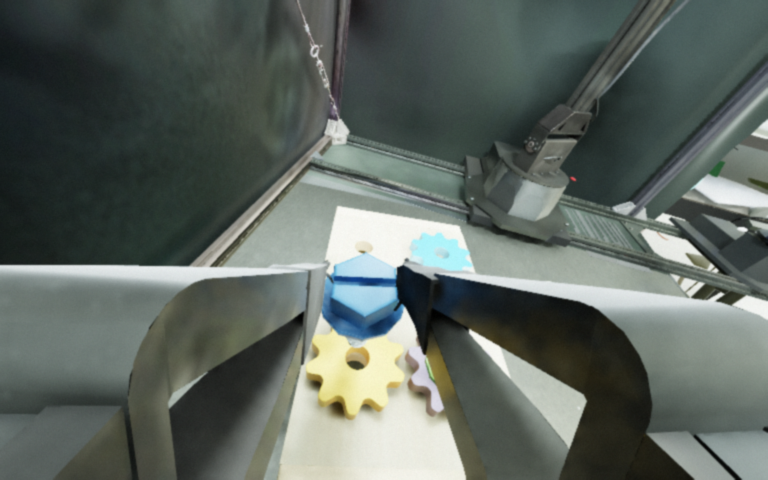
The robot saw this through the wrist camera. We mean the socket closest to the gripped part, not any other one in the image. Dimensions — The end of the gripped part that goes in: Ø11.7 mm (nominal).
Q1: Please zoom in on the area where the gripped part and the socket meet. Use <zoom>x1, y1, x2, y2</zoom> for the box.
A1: <zoom>280, 270, 390, 380</zoom>
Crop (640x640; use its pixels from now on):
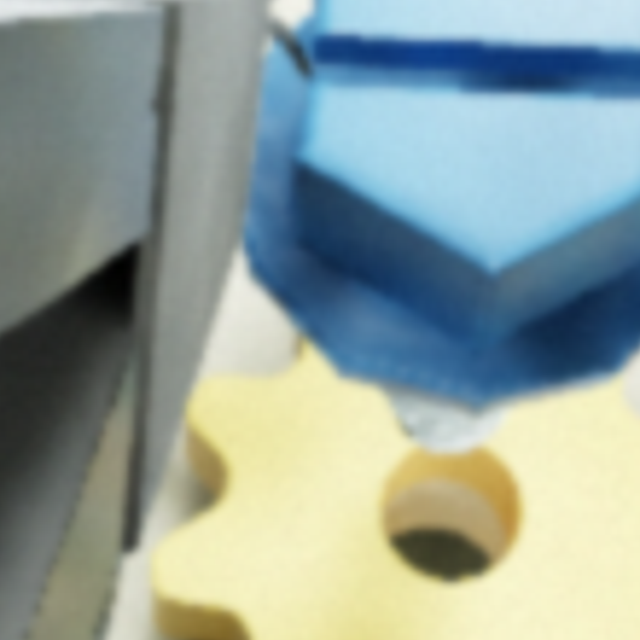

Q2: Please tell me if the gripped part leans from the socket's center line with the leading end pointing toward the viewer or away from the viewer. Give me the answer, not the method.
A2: Away

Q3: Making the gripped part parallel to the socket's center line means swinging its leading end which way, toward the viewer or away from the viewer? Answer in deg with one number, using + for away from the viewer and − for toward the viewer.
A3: -9

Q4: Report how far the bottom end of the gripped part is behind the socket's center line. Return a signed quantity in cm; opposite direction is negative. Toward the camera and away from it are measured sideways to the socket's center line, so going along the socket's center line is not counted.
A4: 0.4

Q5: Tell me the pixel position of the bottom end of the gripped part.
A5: [451, 396]

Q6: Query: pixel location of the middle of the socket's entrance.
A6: [451, 507]

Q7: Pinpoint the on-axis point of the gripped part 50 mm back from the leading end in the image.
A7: [494, 132]

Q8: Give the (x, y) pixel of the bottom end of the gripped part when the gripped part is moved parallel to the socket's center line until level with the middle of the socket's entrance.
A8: [433, 462]
